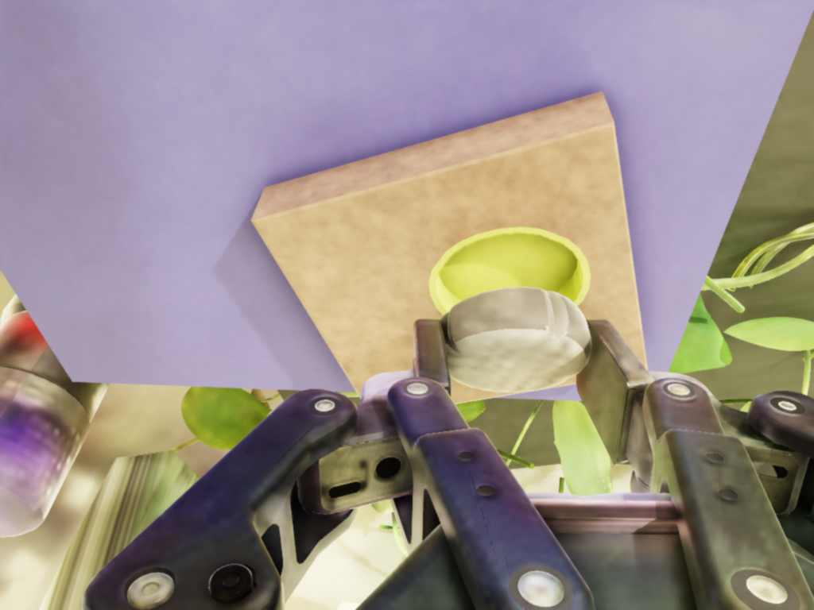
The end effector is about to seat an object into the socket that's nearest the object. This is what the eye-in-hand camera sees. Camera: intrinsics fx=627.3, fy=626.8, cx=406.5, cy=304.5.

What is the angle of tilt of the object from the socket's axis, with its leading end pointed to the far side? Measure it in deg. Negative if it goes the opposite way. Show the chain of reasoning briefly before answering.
If it were straight, the object would be seen about 44° from end-on
It's seen about 56° from end-on
Its back end leans 56 - 44 = 12° to the far side, so its leading end points to the near side
Final answer: -12
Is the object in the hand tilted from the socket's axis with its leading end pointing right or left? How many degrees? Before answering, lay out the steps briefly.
Leading end at [507, 318]
10 mm back along its center line: [511, 349]
If it were straight, that would be at [510, 345]
The difference has a component of 0.8 px right
At about 3.84 px/mm, that's 0.8 / 3.84 = 0.2 mm
Its back end leans asin(0.2 / 10) = 1° that way, so its leading end points left
Final answer: 1° left
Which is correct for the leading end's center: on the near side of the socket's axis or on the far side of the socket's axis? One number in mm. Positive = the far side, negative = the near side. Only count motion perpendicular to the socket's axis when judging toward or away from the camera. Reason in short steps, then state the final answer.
Leading end at [507, 318], socket at [508, 285]
Gap along the axis ≈ 13.7 mm
Pushed straight in, it lands at [505, 285]
Its miss has a component of 0.3 px to the far side
Scale that way ≈ 2.59 px/mm
Offset = 0.3 / 2.59 = 0.1 mm
Final answer: +0.1
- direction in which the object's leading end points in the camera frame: [0.00, -0.82, 0.58]
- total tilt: 12°
